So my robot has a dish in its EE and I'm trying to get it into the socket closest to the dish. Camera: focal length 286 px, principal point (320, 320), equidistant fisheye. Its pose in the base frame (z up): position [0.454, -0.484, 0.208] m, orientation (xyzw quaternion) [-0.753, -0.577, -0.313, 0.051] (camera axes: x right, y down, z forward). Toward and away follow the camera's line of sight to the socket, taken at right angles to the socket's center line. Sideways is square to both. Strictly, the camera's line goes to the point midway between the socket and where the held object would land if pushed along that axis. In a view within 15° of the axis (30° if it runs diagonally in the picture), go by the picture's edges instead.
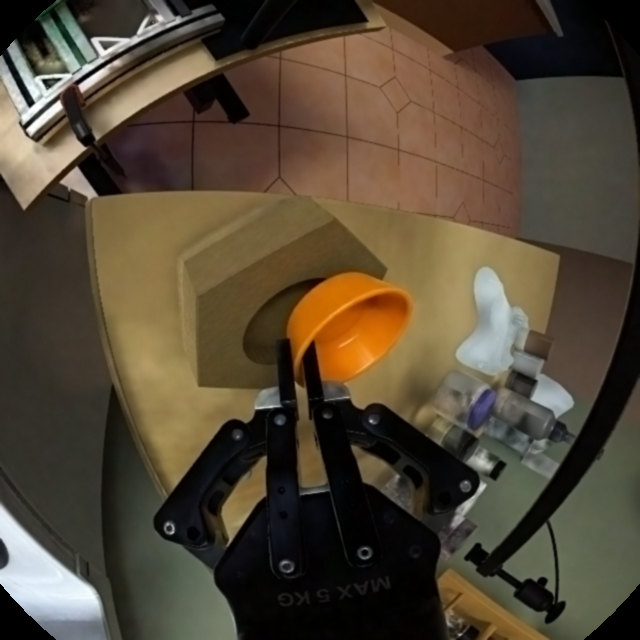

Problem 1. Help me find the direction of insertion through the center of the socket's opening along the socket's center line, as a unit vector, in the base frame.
[-0.47, 0.00, -0.89]

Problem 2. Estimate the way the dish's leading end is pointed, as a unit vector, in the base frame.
[-0.44, 0.06, -0.90]

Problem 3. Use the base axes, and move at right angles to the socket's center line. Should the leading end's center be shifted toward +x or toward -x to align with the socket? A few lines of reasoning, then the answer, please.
Move to the right ≈ -21.6 mm, along [-0.44, 0.87, 0.23]
Move further from the camera ≈ 4.5 mm, along [0.77, 0.50, -0.40]
x: -21.6 × -0.44 + 4.5 × 0.77 = 13.0 mm
Answer: +x

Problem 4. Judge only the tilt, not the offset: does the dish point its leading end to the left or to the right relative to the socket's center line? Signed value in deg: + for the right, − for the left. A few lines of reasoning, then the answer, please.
Leading end at (332, 312)
20 mm back along its center line: (350, 336)
If it were straight, that would be at (352, 336)
The difference has a component of 1.2 px to the left
At about 1.8 px/mm, that's 1.2 / 1.8 = 0.7 mm
Its tail end leans asin(0.7 / 20) = 2° that way, so its leading end points to the right
Answer: 2

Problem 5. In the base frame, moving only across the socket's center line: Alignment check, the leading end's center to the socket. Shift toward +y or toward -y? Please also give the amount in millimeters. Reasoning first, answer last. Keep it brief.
Move to the right ≈ -21.6 mm, along [-0.44, 0.87, 0.23]
Move further from the camera ≈ 4.5 mm, along [0.77, 0.50, -0.40]
y: -21.6 × 0.87 + 4.5 × 0.5 = -16.5 mm
Answer: 16.5 mm -y

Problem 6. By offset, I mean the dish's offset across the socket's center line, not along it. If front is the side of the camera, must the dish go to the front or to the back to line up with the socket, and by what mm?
To the back, 4.5 mm.

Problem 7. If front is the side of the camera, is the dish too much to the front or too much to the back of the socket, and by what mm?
Too much to the front, 4.5 mm.

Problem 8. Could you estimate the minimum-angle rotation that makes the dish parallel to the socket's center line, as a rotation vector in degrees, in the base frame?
[-3, 2, 2]

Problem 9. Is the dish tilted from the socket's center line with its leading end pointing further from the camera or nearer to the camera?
Further

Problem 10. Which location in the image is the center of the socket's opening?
(297, 325)

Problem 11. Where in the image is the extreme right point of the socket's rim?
(343, 289)

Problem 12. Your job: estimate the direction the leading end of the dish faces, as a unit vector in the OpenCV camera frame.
[-0.49, -0.67, 0.56]

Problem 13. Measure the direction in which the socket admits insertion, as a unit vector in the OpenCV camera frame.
[-0.53, -0.67, 0.52]

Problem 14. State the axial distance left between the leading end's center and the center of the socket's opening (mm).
10.6

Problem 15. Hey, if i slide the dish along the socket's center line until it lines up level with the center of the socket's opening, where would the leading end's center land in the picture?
(322, 301)
